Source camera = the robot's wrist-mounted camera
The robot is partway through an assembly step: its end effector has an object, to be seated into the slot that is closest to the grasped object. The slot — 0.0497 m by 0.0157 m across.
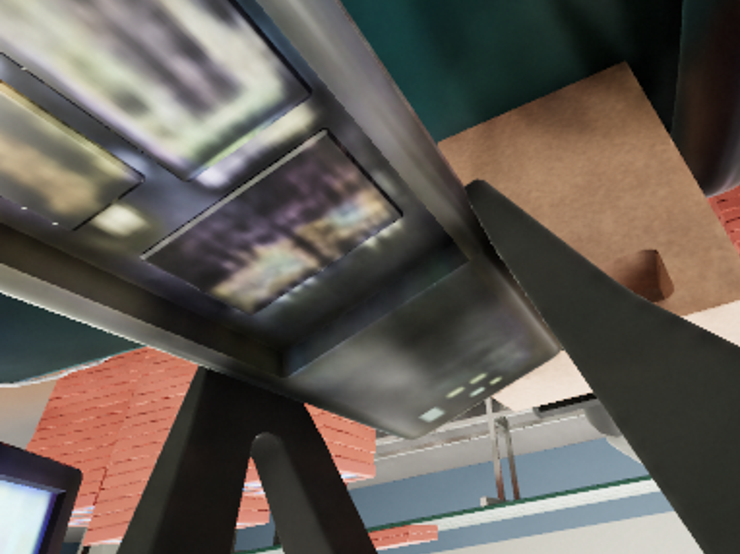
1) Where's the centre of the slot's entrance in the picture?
(573, 298)
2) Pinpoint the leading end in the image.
(482, 379)
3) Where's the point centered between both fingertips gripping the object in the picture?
(360, 281)
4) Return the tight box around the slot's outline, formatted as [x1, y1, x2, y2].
[485, 245, 678, 350]
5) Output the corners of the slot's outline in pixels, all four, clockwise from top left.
(485, 301), (655, 245), (678, 295), (493, 350)
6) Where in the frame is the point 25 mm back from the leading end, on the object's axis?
(432, 341)
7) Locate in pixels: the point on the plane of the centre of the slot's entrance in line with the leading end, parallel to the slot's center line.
(488, 382)
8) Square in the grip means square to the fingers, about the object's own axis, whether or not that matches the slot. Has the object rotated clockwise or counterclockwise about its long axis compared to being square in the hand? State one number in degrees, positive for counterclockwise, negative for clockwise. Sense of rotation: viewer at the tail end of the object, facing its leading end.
0
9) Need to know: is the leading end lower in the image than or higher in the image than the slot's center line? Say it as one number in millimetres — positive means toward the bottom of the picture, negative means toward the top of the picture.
20.5
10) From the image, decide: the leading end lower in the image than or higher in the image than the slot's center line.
lower
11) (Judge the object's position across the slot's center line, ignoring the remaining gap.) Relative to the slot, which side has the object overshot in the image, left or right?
Left
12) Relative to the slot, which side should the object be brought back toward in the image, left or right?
Right
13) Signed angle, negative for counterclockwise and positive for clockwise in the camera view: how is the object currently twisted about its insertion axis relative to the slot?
-16°
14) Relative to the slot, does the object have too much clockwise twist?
No.
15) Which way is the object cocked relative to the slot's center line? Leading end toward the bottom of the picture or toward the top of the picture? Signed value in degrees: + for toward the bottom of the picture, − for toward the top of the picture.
4
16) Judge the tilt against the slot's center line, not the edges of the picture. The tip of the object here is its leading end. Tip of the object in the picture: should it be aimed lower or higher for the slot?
higher
